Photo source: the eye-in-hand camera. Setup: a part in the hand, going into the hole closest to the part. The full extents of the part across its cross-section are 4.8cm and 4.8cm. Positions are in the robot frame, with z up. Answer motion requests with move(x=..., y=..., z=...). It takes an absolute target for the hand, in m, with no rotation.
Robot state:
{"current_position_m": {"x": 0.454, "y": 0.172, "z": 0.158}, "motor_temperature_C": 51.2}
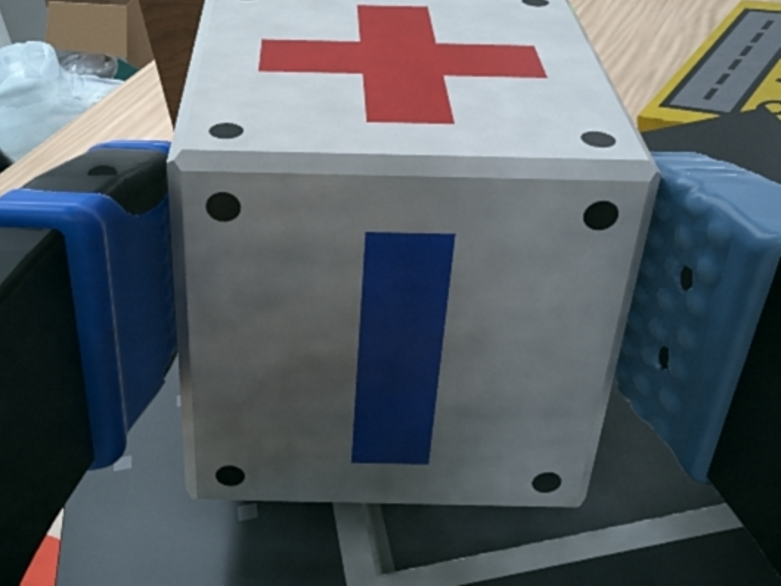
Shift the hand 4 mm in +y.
move(x=0.454, y=0.176, z=0.158)
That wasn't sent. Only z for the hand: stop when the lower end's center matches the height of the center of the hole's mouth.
move(x=0.454, y=0.172, z=0.153)
